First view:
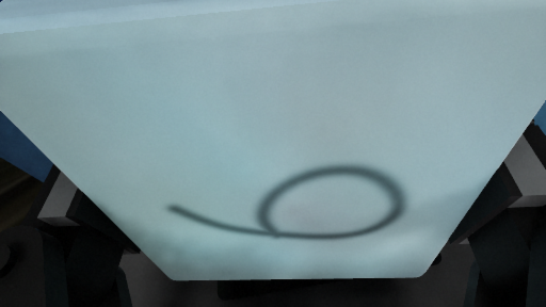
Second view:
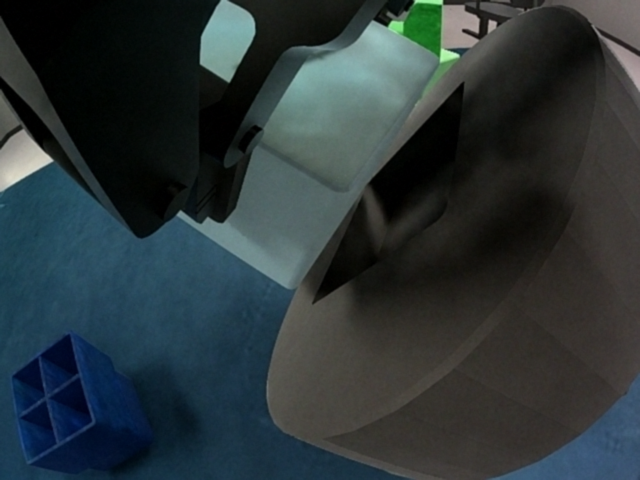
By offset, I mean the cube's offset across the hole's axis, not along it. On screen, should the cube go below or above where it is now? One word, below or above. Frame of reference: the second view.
above
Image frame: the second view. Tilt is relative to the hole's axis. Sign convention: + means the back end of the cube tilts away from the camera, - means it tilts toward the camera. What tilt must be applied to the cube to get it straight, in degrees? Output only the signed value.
-10
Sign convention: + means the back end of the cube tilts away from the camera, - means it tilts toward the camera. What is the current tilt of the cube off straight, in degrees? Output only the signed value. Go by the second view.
+10
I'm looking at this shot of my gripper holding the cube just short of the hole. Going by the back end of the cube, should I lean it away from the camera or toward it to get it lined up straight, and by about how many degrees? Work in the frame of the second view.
Toward the camera, 10°
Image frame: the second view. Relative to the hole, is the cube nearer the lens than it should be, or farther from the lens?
Nearer
